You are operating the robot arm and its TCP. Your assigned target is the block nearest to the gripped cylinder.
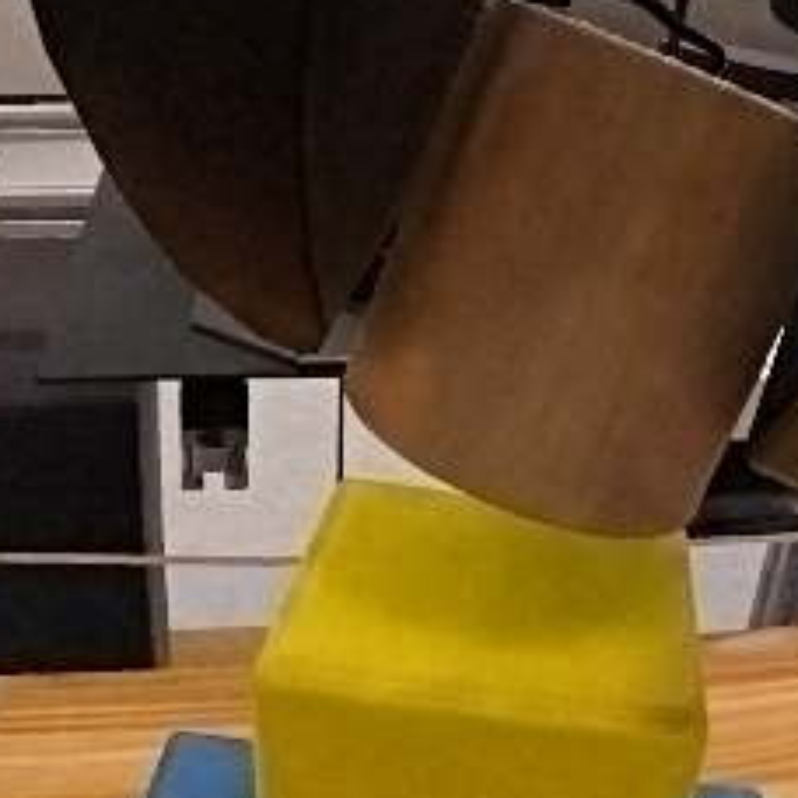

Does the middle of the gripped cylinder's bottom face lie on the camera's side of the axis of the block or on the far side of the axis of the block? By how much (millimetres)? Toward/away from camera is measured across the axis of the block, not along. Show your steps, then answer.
Leading end at (520, 442), block at (498, 581)
Gap along the axis ≈ 8.1 mm
Pushed straight on, it lands at (508, 534)
Its miss has a component of 48.2 px away from the camera
Scale that way ≈ 6.86 px/mm
Offset = 48.2 / 6.86 = 7.0 mm
Answer: 7.0 mm to the far side

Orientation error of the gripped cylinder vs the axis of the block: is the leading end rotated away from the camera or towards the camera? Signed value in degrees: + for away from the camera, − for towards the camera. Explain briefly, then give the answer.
If it were straight, the gripped cylinder would be seen about 65° from end-on
It's seen about 71° from end-on
Its top leans 71 - 65 = 6° away from the camera, so its leading end points towards the camera
Answer: -6

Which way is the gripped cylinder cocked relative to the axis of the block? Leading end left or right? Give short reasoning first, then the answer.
Leading end at (520, 442)
20 mm back along its center line: (623, 195)
If it were straight, that would be at (556, 182)
The difference has a component of 68.9 px right
At about 14.35 px/mm, that's 68.9 / 14.35 = 4.8 mm
Its top leans asin(4.8 / 20) = 14° that way, so its leading end points left
Answer: Left

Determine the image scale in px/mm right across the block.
13.7

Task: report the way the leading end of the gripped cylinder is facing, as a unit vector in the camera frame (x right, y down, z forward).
[-0.39, 0.86, 0.33]

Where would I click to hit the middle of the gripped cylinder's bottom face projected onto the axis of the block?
(510, 484)

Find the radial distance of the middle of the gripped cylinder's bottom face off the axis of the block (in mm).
7.0
